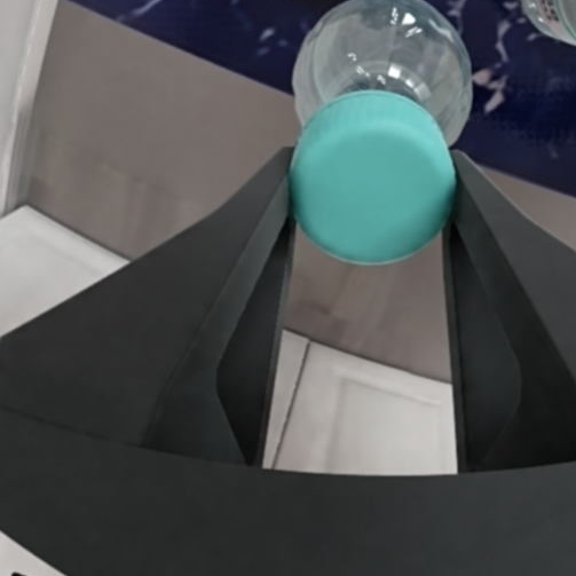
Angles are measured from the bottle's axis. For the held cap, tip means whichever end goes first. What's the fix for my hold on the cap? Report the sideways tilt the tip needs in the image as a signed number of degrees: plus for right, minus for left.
4.0°
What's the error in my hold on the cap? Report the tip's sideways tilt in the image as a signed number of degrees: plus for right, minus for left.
-4.0°
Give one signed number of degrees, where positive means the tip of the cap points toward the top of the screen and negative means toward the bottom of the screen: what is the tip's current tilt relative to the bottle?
3.8
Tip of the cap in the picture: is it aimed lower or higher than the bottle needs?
higher
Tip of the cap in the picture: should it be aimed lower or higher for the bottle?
lower
